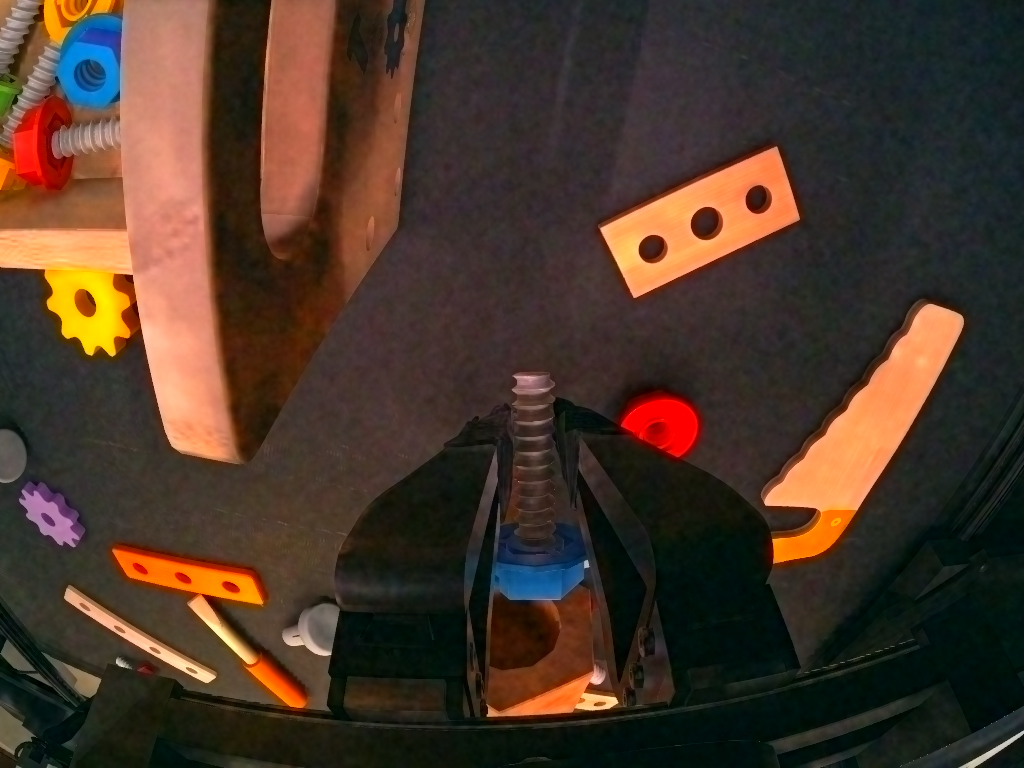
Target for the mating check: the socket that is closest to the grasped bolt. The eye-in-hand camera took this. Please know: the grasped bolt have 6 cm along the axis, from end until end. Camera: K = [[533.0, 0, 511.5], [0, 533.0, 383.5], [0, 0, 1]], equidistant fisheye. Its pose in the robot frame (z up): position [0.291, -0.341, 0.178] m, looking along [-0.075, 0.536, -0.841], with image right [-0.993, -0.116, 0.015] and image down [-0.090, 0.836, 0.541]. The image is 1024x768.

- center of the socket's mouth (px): (505, 621)
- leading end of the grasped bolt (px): (535, 581)
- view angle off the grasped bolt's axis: 64 deg
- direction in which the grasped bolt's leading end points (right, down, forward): [0.02, 1.00, 0.09]
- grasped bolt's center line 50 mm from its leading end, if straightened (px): (567, 451)
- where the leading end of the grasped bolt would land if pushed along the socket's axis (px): (525, 619)
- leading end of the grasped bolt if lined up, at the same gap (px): (513, 583)
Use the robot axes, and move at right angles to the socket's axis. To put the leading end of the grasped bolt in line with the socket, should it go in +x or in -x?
+x
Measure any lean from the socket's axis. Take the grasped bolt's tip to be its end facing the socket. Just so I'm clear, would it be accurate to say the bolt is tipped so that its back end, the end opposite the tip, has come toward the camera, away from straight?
No
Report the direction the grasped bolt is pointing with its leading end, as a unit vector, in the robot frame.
[-0.11, 0.88, 0.47]
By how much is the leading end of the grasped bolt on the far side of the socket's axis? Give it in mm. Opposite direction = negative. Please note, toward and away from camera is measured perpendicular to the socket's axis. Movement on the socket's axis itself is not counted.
+2.4
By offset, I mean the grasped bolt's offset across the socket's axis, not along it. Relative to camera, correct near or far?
Near
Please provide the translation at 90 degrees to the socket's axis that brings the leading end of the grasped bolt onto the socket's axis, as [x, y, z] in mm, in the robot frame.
[6.3, 0.0, 1.1]
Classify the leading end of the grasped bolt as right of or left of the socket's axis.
right
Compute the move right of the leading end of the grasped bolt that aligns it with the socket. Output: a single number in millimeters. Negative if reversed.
-6.0
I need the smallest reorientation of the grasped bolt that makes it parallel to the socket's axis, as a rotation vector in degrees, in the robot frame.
[-28, 0, -7]
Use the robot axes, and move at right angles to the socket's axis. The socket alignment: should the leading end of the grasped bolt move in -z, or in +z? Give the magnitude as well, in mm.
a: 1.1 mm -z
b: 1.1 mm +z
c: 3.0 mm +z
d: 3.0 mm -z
b
